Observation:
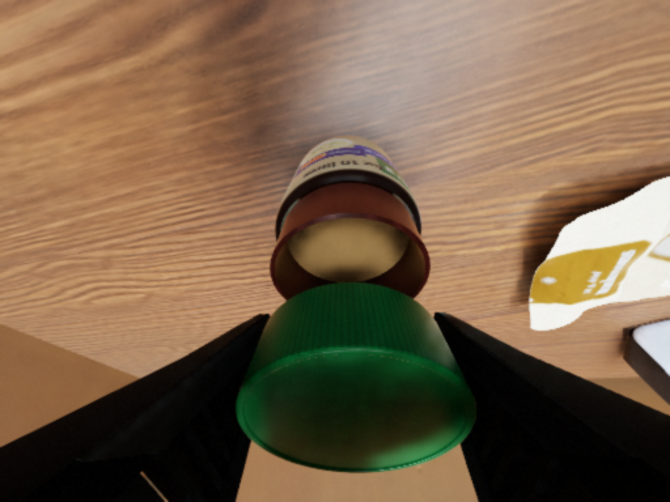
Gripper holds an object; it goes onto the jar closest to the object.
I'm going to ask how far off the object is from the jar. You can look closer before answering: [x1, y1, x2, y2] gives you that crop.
[190, 160, 510, 480]
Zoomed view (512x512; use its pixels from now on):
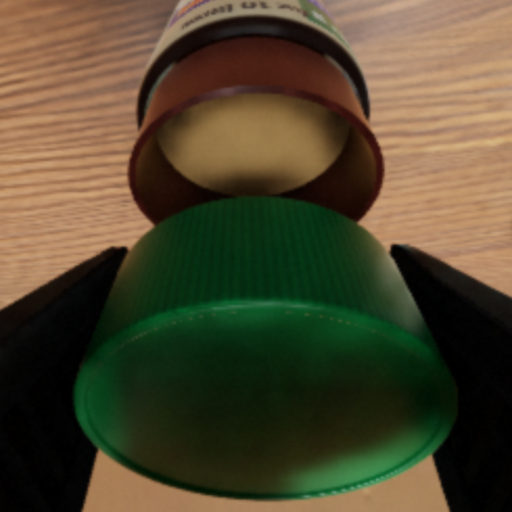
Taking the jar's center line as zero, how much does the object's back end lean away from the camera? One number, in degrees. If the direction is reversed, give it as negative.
-15
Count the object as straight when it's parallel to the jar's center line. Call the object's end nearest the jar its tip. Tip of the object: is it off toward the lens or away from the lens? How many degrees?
Away from the lens, 15°
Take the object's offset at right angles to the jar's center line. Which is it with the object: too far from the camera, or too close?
Too far from the camera, 22 mm.
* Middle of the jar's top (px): (253, 193)
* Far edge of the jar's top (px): (255, 258)
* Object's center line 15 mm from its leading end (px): (258, 378)
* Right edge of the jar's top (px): (381, 189)
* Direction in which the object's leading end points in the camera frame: [0.03, -0.45, 0.89]
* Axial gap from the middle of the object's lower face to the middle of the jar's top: 18 mm
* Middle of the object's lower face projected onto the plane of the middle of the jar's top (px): (253, 244)
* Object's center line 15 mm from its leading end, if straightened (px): (258, 386)
